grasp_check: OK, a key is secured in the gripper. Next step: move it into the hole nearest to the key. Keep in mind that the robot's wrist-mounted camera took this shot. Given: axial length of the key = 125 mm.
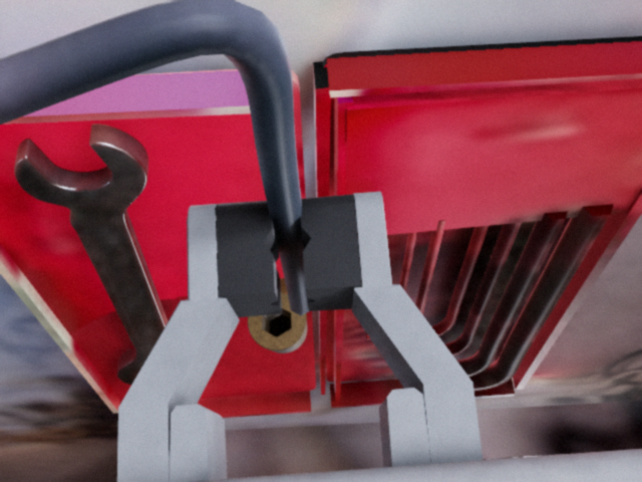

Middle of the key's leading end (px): (301, 304)
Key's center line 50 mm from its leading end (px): (289, 239)
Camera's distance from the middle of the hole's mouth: 22.1 cm
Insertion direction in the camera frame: [-0.01, 0.17, 0.99]
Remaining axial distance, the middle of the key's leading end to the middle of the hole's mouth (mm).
Can't tell exactly from nearly end-on: about 26 to 50 mm. A side view would settle it.
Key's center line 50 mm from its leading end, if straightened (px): (296, 281)
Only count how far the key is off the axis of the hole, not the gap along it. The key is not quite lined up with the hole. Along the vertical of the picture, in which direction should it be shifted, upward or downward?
Downward
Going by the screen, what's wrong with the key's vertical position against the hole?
It's high
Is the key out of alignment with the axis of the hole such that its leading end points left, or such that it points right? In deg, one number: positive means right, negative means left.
1.5
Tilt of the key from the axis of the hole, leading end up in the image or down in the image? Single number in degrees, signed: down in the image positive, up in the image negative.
9.6
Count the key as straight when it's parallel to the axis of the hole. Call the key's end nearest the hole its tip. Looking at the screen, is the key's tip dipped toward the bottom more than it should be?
Yes
